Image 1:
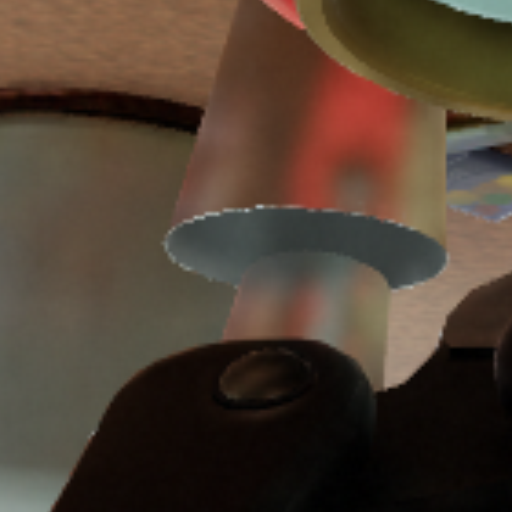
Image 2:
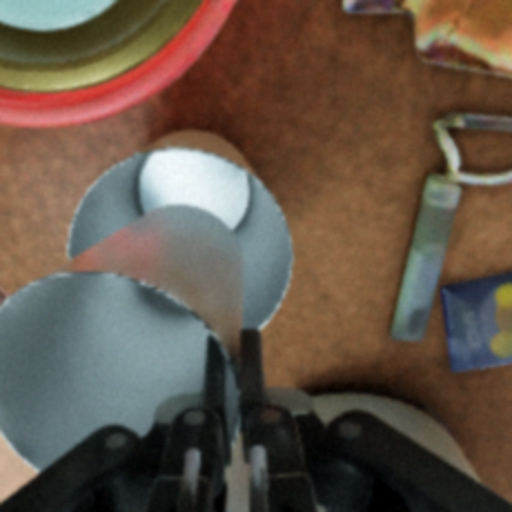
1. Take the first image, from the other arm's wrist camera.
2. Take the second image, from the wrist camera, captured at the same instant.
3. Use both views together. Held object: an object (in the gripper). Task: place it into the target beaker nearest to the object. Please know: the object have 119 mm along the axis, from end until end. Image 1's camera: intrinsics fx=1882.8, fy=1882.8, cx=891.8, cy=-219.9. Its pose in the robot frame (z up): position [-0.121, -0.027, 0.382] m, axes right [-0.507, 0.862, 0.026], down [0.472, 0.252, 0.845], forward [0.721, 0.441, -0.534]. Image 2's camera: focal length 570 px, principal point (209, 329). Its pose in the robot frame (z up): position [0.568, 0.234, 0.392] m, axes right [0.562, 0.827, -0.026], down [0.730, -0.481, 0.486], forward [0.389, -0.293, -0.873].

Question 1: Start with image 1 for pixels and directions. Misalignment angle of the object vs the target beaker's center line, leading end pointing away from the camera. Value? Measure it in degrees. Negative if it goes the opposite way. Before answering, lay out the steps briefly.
If it were straight, the object would be seen about 73° from end-on
It's seen about 66° from end-on
Its tail end leans 73 - 66 = 7° toward the camera, so its leading end points away from the camera
So: +7
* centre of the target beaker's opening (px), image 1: (308, 254)
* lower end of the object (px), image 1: (318, 279)
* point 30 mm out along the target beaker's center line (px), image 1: (297, 327)
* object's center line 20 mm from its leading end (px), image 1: (309, 325)
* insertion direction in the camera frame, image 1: [-0.03, -0.85, 0.53]
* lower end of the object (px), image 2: (184, 262)
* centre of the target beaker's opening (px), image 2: (180, 263)
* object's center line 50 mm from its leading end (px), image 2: (160, 304)
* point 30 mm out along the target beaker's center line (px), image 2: (175, 288)
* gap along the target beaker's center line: 10.3 mm
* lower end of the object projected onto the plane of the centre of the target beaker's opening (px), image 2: (185, 254)
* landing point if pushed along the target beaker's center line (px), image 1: (321, 254)
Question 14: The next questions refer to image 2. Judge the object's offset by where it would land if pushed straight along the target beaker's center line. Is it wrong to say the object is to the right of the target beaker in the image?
No
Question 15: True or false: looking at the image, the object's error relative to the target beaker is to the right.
True
